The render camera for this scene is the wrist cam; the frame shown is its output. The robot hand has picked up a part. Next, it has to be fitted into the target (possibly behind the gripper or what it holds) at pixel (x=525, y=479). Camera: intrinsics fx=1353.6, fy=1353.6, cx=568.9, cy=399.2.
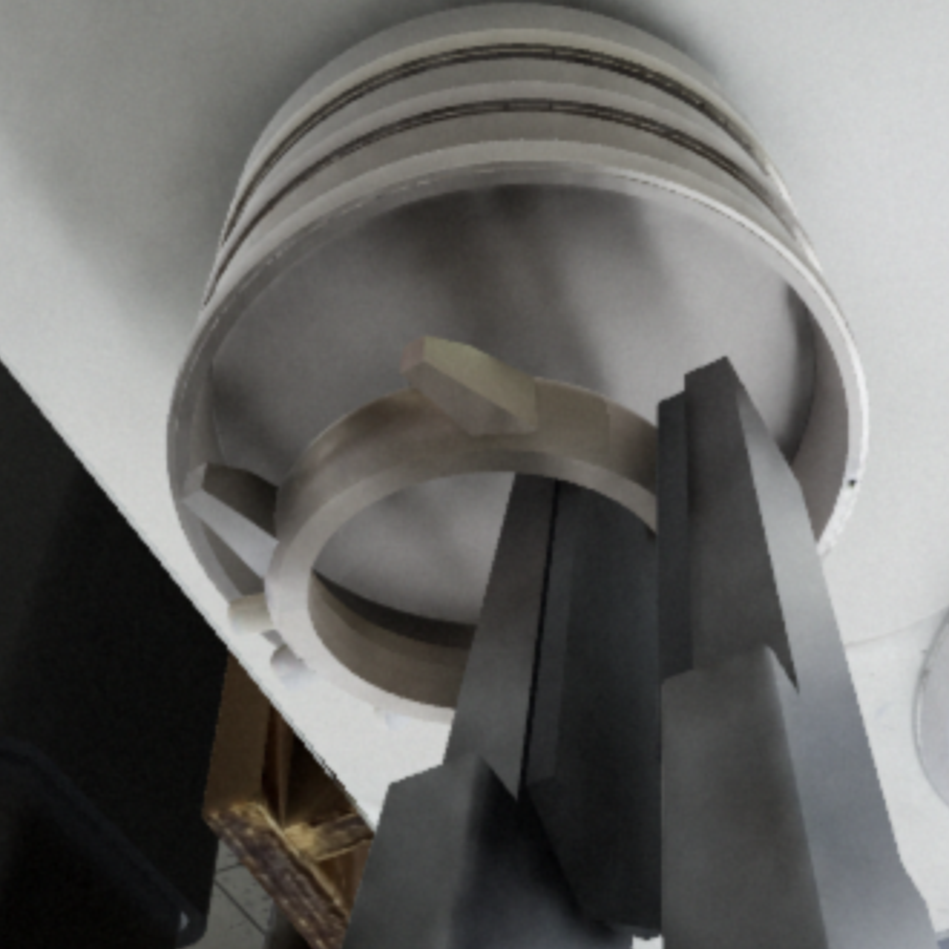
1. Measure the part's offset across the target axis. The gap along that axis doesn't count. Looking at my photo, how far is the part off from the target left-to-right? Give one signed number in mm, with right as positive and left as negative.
-3.5 mm
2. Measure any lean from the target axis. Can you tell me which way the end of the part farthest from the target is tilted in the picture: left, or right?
Left
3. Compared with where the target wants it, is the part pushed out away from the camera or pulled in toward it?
Pulled in
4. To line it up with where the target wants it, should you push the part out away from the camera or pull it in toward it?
Push out
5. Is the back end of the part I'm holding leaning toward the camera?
No.
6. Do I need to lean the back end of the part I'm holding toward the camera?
Yes.
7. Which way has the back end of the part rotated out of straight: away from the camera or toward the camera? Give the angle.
Away from the camera, 6°
